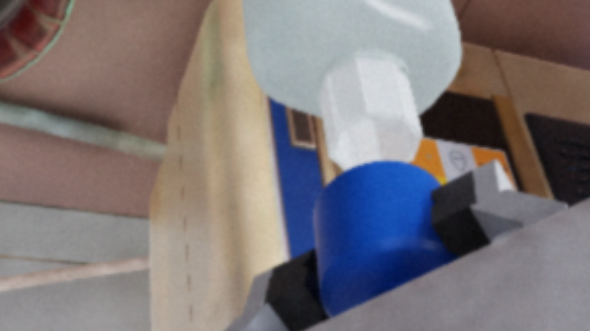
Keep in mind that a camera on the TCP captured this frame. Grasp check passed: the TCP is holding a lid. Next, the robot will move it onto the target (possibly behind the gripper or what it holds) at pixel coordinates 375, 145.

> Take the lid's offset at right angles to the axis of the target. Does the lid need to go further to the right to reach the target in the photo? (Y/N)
Y
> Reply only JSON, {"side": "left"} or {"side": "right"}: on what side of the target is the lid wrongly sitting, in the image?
{"side": "left"}
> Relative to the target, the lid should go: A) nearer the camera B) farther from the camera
B
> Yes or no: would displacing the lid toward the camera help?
No
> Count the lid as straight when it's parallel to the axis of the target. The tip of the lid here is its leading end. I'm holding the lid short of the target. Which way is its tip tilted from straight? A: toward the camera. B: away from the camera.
B
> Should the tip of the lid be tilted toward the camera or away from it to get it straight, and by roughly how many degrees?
Toward the camera, 10°
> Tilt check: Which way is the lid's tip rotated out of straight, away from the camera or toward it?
The tip is rotated 10° away from the camera.
